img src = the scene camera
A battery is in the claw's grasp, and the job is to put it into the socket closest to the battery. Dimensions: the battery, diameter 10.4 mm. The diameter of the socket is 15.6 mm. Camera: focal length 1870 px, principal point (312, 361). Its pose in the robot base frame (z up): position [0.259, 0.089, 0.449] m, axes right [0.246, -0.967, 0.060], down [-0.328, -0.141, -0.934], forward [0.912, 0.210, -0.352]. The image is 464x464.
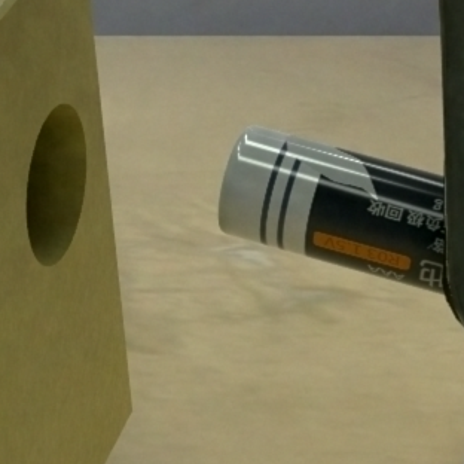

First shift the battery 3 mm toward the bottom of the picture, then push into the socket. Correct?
Not yet. Swing the battery's tail end 8° toward the top of the picture and 2° nearer to the camera, pivoting on its leading end. Then make that move, and guide it straight in.
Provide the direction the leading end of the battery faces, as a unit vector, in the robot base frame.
[0.00, 0.99, 0.14]
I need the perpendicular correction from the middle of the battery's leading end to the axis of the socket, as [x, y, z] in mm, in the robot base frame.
[0.0, 0.0, -2.9]
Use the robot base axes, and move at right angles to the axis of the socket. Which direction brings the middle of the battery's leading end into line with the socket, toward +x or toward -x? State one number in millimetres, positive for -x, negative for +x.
0
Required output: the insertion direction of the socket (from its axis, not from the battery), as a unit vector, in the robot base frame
[0.00, 1.00, 0.00]
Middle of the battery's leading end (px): (233, 178)
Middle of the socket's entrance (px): (57, 185)
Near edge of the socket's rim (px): (27, 182)
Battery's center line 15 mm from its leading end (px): (388, 220)
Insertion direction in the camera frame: [-0.97, -0.14, 0.21]
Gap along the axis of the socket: 17 mm
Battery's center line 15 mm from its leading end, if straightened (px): (391, 197)
